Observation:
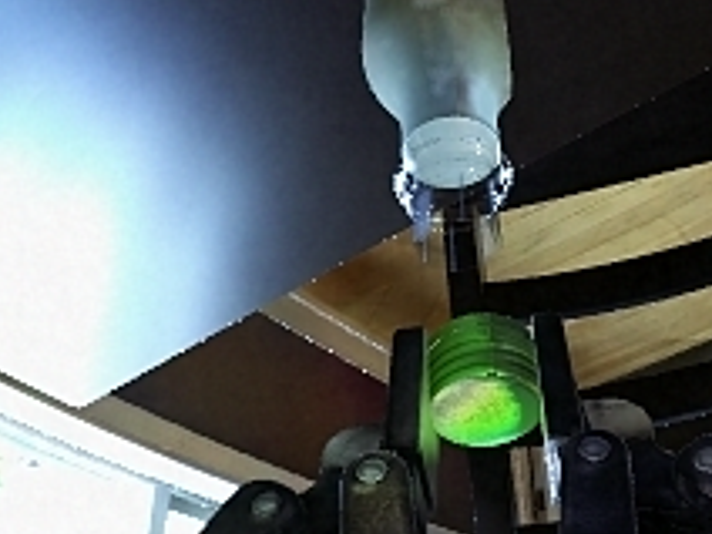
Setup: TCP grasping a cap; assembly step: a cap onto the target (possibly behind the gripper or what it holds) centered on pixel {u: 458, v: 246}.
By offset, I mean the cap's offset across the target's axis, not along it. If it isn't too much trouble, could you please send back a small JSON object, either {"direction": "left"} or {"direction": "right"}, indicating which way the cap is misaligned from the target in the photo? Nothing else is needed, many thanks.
{"direction": "right"}

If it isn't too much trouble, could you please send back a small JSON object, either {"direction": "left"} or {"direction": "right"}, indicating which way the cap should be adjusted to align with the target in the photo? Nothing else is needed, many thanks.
{"direction": "left"}

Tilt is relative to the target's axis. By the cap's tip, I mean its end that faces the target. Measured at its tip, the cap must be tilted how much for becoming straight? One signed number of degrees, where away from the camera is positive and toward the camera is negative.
-10.8°

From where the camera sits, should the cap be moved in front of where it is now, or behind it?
in front

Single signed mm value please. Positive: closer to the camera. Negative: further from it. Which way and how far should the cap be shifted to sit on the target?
12.4
